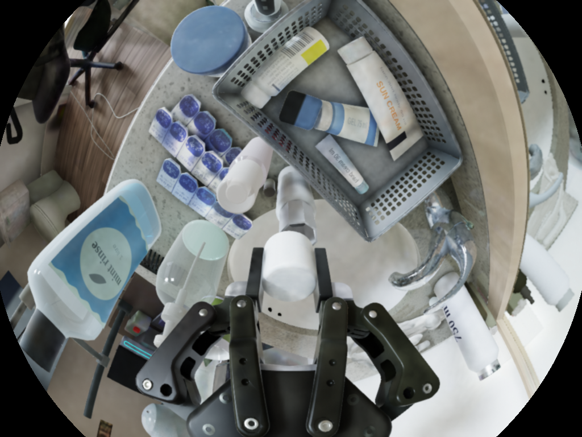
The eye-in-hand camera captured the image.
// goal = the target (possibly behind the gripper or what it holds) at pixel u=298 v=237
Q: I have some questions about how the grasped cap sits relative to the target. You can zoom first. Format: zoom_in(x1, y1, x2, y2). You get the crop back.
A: zoom_in(230, 190, 330, 290)
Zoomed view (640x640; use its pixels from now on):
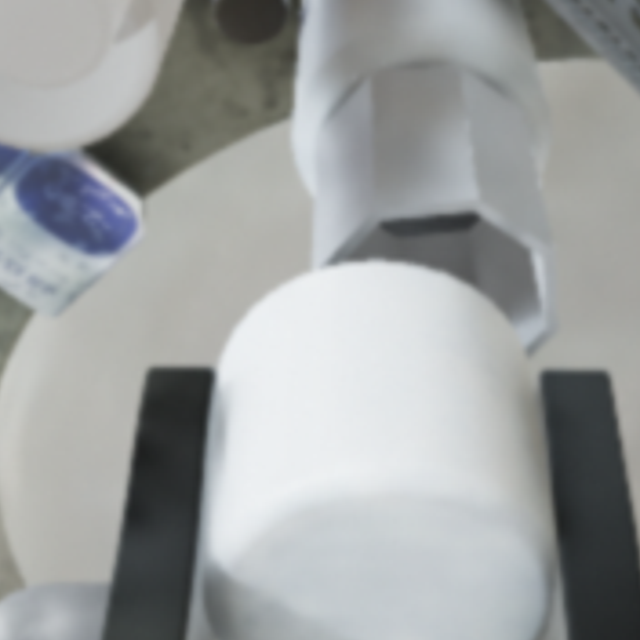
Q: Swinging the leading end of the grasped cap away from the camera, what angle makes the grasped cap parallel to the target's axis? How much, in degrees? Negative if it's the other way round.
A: -3.3
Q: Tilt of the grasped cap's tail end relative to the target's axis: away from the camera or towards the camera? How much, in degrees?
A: towards, 3.3°
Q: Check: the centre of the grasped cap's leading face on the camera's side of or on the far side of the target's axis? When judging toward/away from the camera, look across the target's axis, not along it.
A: far side
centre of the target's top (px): (437, 305)
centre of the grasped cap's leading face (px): (373, 384)
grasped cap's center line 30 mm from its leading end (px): (379, 579)
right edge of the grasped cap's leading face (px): (527, 375)
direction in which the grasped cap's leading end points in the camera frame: [-0.03, -0.48, 0.88]
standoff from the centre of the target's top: 6.8 mm
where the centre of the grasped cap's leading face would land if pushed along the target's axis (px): (373, 345)
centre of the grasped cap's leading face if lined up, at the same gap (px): (440, 343)
